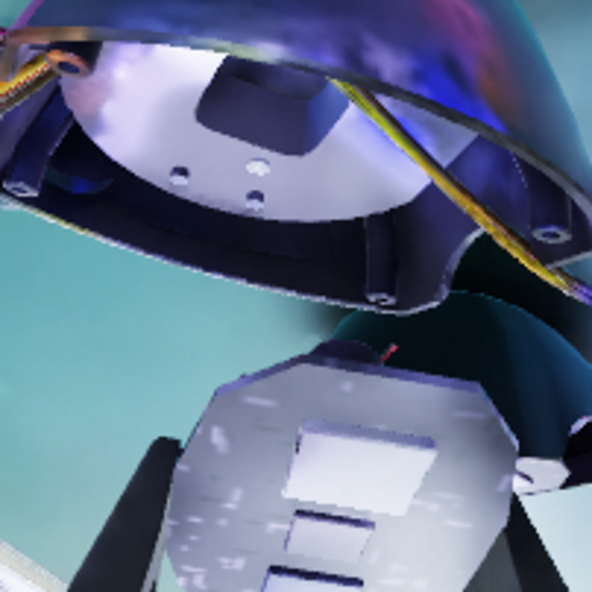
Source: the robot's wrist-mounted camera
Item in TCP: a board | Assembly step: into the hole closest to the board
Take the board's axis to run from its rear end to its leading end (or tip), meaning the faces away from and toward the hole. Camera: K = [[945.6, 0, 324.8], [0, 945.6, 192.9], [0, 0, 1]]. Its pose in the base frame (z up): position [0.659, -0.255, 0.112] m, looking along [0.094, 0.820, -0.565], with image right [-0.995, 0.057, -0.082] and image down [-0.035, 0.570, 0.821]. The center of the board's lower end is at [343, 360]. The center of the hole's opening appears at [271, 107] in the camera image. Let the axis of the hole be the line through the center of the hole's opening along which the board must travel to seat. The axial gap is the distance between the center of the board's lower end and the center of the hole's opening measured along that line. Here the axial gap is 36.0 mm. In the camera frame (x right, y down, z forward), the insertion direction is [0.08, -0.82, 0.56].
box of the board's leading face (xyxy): [302, 334, 384, 384]
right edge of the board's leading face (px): [385, 364]
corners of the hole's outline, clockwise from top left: [231, 42], [362, 91], [305, 162], [185, 121]
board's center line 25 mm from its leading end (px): [332, 523]
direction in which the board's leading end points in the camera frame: [0.07, -0.69, 0.72]
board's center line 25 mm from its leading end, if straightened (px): [329, 538]
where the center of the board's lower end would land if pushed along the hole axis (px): [359, 160]
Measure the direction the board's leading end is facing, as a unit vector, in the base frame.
[0.02, 0.21, -0.98]
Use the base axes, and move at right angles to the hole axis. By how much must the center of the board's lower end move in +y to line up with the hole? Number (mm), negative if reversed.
-13.0
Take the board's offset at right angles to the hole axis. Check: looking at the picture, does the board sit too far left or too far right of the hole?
Too far right
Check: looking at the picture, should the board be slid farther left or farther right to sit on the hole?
Farther left
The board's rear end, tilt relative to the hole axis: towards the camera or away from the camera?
towards
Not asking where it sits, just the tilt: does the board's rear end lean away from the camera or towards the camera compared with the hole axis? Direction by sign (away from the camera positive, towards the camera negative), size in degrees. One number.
-12
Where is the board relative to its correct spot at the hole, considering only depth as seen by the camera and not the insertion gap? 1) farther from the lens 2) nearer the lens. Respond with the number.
1
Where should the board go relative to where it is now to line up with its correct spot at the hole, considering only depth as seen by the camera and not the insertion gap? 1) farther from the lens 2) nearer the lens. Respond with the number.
2
